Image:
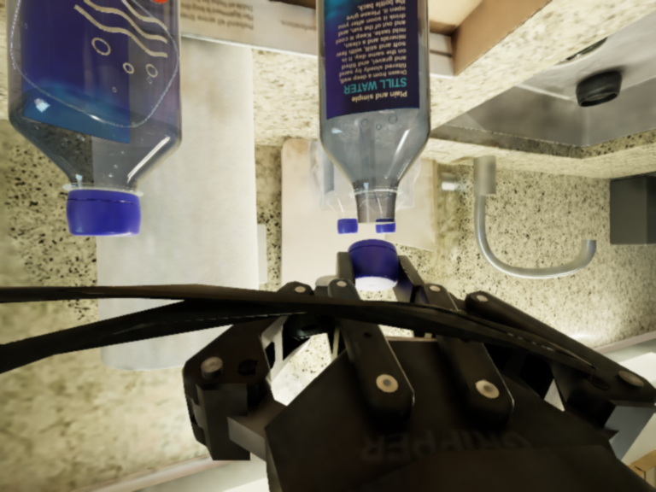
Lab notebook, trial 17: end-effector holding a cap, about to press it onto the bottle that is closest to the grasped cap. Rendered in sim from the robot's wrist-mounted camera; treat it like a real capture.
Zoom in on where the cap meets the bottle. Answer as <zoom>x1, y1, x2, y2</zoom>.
<zoom>320, 210, 420, 310</zoom>
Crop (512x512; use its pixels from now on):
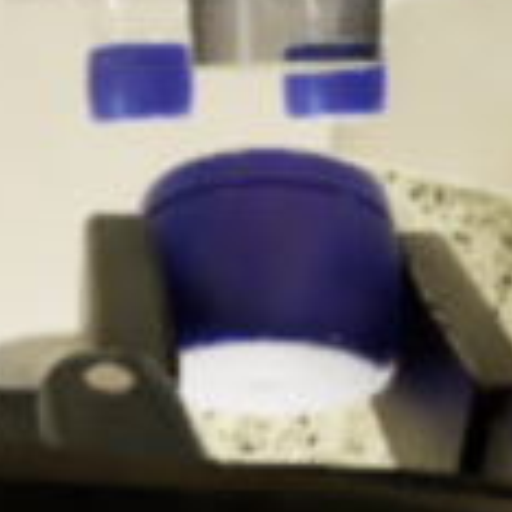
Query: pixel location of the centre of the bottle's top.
(285, 68)
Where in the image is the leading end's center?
(263, 203)
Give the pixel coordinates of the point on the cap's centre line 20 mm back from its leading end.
(266, 364)
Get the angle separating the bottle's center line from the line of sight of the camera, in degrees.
87°
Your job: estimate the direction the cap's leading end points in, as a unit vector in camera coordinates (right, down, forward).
[0.05, -0.89, 0.44]
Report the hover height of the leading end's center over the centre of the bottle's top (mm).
16.0 mm
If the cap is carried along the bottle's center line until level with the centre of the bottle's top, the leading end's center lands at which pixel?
(260, 67)
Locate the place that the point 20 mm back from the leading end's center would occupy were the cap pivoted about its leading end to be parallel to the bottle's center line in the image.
(266, 372)
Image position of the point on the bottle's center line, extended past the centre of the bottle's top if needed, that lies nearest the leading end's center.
(288, 201)
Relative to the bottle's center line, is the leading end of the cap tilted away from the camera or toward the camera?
away
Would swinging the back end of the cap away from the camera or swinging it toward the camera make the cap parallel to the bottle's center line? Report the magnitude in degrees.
away, 28°
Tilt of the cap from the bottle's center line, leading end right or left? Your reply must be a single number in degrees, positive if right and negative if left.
0
